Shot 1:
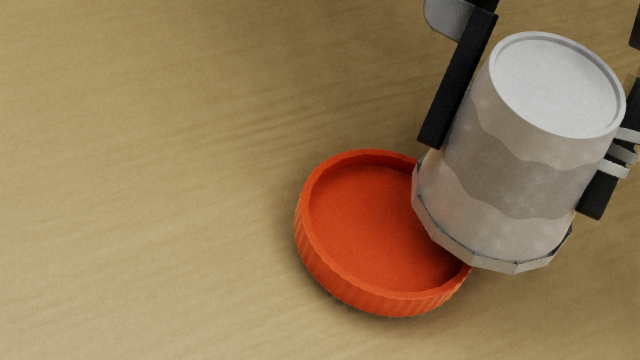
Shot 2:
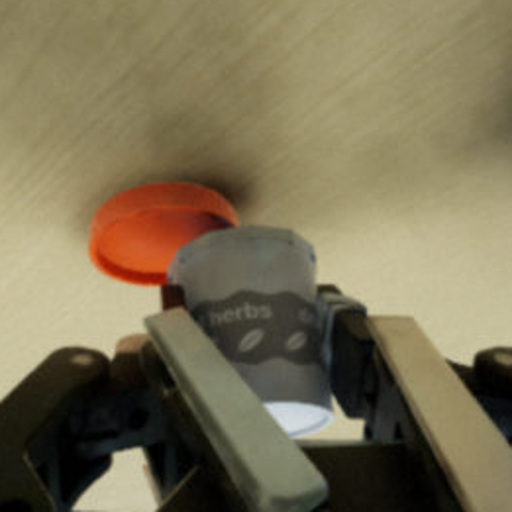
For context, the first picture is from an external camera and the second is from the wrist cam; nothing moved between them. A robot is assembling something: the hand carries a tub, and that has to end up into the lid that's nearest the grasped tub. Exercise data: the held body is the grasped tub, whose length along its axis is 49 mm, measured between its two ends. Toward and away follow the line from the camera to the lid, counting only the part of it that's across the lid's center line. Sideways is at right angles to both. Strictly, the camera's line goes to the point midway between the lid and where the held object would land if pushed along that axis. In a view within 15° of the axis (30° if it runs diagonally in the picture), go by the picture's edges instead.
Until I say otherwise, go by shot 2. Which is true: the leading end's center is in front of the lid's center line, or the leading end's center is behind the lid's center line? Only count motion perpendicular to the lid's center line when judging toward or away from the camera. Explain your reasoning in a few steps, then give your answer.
Shot 2: leading end at [240, 266], lid at [164, 251]
Shot 1: leading end at [488, 206], lid at [390, 221]
Let g be the gap along the axis, d the offset away from shot 2's camera, and s the offset to the right in shot 2
s ≈ 23.6 mm
In shot 2 it looks 6.7 mm out along the axis: 0.85 g + 0.52 d - 0.04 s = 6.7
In shot 1 it looks 15.8 mm out along the axis: 0.66 g - 0.73 d + 0.15 s = 15.8
Solving: g = 12.4 mm, d = -5.6 mm
So: in front
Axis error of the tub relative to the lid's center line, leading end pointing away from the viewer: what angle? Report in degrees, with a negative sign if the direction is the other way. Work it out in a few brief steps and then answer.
If it were straight, the tub would be seen about 61° from end-on
It's seen about 59° from end-on
Its tail end leans 61 - 59 = 2° toward the viewer, so its leading end points away from the viewer
So: +2
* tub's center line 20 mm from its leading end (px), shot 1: [515, 159]
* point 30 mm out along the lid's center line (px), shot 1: [425, 153]
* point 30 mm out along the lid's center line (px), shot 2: [170, 333]
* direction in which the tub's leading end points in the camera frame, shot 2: [0.00, -0.84, 0.54]
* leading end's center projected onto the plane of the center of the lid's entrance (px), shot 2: [235, 234]
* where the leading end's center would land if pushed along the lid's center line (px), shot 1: [473, 232]
